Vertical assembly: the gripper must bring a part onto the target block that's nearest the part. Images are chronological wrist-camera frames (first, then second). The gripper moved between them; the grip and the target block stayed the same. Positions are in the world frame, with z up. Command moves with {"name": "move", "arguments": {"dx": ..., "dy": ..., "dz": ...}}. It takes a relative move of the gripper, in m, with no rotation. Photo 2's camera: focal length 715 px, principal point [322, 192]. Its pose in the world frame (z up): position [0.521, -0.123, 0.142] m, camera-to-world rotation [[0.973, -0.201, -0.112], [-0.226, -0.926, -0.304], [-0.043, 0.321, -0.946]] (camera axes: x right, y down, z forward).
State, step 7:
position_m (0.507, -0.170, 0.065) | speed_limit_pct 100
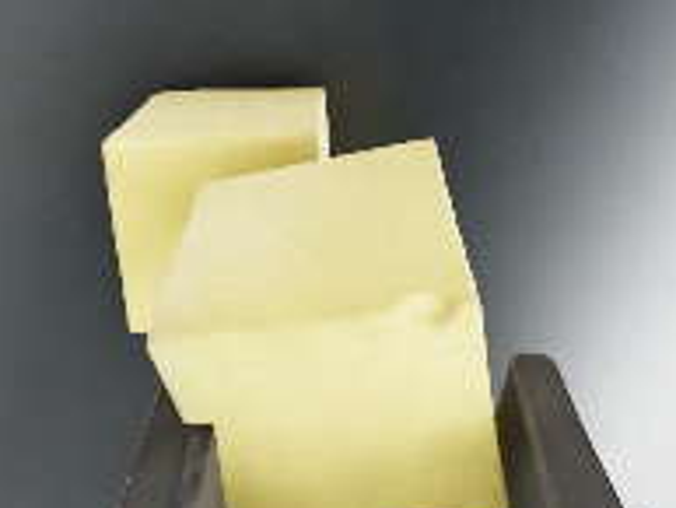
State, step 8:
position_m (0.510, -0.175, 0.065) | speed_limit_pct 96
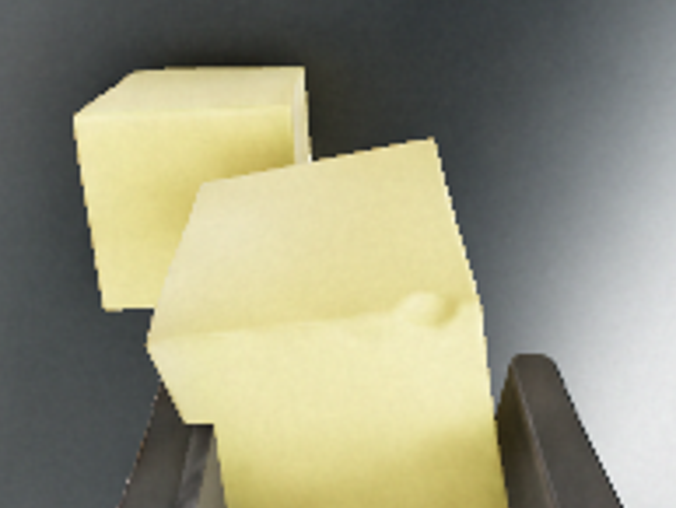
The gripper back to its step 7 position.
{"name": "move", "arguments": {"dx": -0.003, "dy": 0.005, "dz": 0.000}}
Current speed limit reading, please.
96%
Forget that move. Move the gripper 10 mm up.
{"name": "move", "arguments": {"dx": 0.000, "dy": 0.000, "dz": 0.010}}
